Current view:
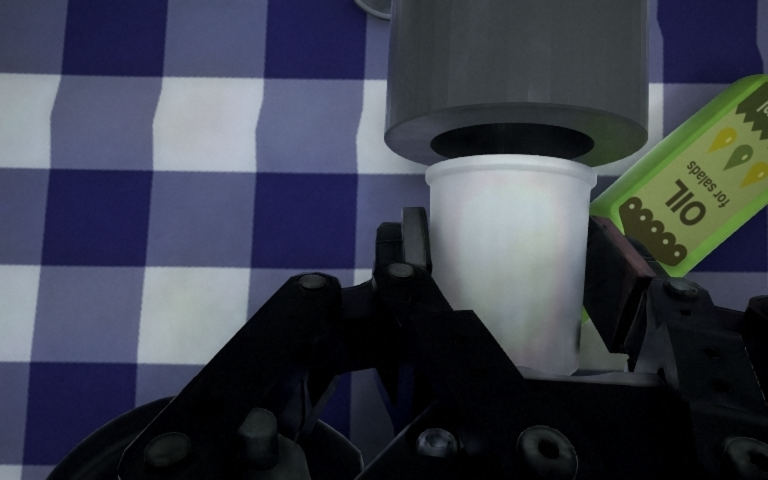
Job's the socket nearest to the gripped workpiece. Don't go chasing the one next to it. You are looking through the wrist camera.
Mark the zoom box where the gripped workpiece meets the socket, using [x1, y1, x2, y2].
[360, 10, 700, 350]
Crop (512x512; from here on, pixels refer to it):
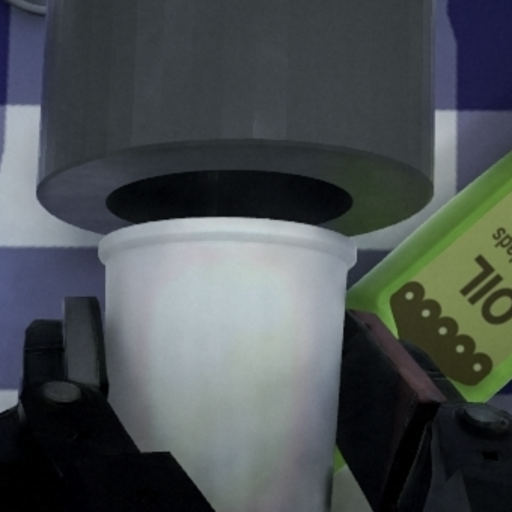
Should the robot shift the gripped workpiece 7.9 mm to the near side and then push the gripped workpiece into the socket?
Not yet. That move goes the wrong way. Shift the gripped workpiece 7.9 mm to the far side. Then guide it straight in.
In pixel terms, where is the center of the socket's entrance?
(225, 206)
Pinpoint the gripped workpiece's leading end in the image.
(223, 248)
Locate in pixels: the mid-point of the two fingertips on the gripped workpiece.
(206, 342)
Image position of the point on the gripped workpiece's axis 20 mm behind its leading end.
(219, 357)
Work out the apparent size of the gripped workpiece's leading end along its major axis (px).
257 px
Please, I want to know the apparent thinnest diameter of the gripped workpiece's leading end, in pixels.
57 px
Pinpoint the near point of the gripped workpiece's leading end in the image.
(225, 216)
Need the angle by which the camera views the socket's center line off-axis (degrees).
75°
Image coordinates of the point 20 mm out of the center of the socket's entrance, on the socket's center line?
(222, 309)
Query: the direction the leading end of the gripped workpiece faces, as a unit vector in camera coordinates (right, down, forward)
[0.06, -0.99, 0.11]
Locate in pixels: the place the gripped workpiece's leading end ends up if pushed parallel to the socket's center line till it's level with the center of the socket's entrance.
(225, 195)
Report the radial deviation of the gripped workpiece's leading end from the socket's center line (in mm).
7.9 mm
